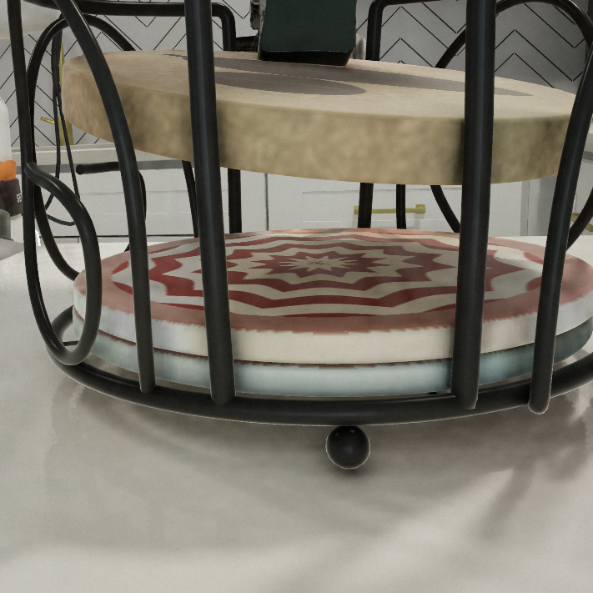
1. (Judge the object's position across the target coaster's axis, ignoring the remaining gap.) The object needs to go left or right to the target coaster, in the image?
Right
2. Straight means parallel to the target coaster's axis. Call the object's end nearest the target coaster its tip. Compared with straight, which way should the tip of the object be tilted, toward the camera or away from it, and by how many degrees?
Toward the camera, 8.5°
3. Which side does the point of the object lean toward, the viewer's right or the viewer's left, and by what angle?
The viewer's left, 8.1°
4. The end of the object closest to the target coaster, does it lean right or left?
It leans left.
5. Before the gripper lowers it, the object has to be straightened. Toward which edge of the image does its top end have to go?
Left
